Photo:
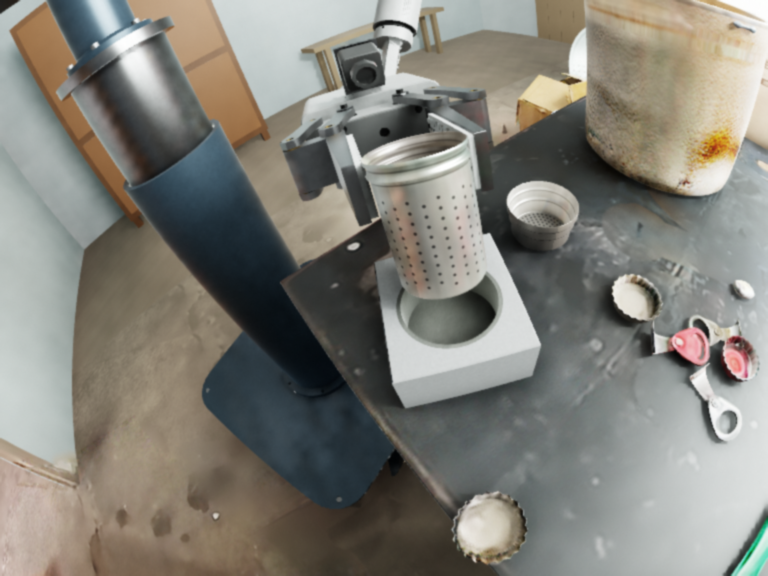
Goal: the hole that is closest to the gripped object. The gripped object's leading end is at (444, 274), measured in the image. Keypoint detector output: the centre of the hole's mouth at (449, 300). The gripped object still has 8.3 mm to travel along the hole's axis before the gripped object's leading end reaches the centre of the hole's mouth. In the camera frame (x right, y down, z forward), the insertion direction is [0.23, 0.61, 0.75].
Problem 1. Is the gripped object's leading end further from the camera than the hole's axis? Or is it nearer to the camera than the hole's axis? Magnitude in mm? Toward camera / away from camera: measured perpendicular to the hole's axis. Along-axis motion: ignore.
7.7 mm further
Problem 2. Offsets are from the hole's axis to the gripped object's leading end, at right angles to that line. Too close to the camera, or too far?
Too far.
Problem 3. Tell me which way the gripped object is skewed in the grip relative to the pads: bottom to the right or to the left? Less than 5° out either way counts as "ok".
ok
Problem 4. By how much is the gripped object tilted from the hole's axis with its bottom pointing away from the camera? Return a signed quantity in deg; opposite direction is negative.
-16
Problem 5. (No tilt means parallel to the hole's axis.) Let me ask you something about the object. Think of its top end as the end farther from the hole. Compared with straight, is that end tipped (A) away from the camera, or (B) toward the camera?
A
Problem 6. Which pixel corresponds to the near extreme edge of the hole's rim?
(455, 344)
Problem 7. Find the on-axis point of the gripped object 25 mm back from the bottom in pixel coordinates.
(431, 219)
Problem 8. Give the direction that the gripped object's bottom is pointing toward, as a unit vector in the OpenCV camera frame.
[0.27, 0.79, 0.54]
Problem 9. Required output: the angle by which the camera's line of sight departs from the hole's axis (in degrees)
36
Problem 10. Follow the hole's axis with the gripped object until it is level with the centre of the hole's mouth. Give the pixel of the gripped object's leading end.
(446, 286)
